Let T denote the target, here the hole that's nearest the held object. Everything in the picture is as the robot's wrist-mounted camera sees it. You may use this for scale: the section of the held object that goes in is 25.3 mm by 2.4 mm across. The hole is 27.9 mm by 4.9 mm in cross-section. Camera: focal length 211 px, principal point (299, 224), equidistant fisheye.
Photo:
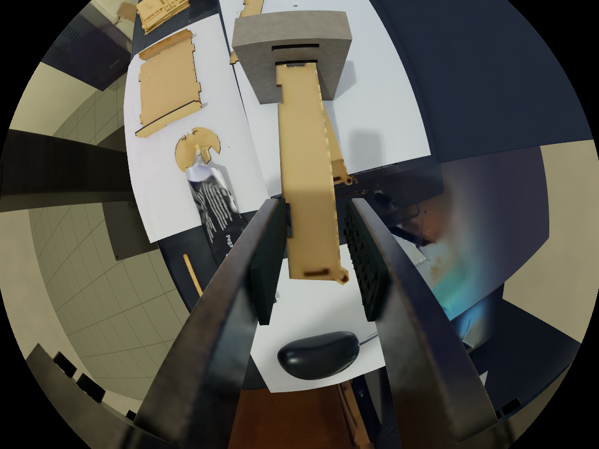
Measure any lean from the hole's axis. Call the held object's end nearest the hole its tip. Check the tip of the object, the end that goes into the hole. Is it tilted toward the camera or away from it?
Away from it
